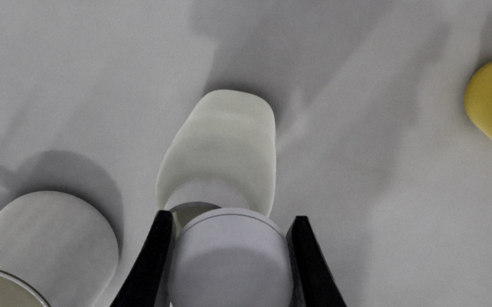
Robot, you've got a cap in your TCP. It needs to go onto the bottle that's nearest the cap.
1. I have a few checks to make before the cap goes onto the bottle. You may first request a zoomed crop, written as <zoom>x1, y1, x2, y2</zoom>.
<zoom>110, 7, 410, 307</zoom>
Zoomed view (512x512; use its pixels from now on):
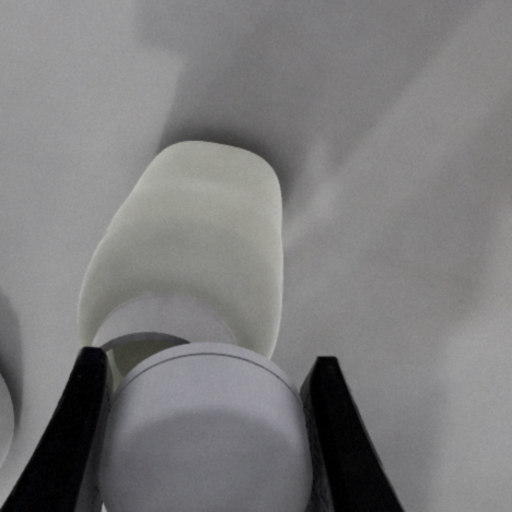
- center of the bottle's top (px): [153, 404]
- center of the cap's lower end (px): [206, 424]
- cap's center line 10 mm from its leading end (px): [206, 459]
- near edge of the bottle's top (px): [168, 333]
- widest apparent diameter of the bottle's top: 161 px
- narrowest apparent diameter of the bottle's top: 137 px
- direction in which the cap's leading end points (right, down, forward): [-0.03, -0.44, 0.90]
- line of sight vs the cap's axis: 39.5°
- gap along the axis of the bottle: 6.0 mm
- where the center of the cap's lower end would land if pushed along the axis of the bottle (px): [209, 408]
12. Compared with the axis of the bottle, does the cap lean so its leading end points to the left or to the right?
left
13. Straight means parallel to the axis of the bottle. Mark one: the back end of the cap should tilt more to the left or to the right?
left
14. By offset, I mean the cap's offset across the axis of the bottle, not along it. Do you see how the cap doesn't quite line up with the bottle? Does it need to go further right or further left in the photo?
It needs to go further left.
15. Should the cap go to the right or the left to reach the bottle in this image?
The left
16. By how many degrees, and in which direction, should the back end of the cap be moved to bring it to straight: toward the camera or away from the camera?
4.7°, toward the camera
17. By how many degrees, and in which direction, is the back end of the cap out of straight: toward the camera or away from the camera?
4.7°, away from the camera
